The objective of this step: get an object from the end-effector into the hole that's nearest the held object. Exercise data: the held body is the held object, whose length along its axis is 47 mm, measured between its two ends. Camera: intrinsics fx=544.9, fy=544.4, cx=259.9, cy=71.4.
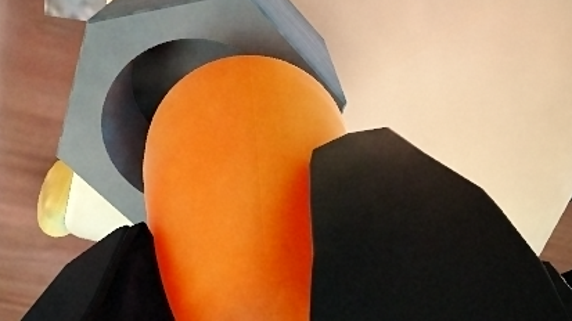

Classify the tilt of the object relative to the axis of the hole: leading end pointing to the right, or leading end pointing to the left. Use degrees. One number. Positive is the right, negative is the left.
-5
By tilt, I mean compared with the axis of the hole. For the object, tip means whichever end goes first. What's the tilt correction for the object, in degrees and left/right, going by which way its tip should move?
5° right
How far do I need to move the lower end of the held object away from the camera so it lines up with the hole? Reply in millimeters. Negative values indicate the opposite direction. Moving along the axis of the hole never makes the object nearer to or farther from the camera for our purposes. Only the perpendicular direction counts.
+1.7
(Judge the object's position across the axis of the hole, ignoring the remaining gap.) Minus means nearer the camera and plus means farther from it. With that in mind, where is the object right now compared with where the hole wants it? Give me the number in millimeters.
-1.7 mm
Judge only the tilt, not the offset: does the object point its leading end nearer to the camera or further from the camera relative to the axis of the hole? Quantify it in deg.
4 degrees nearer
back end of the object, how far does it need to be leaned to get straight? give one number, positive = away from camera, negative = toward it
-4°
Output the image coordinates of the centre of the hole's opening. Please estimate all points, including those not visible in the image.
(198, 131)
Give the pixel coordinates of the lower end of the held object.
(248, 144)
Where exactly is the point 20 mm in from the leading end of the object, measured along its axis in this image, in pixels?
(255, 215)
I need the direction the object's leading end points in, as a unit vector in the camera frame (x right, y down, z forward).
[-0.07, -0.42, 0.91]
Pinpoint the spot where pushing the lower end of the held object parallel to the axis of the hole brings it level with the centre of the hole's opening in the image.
(249, 130)
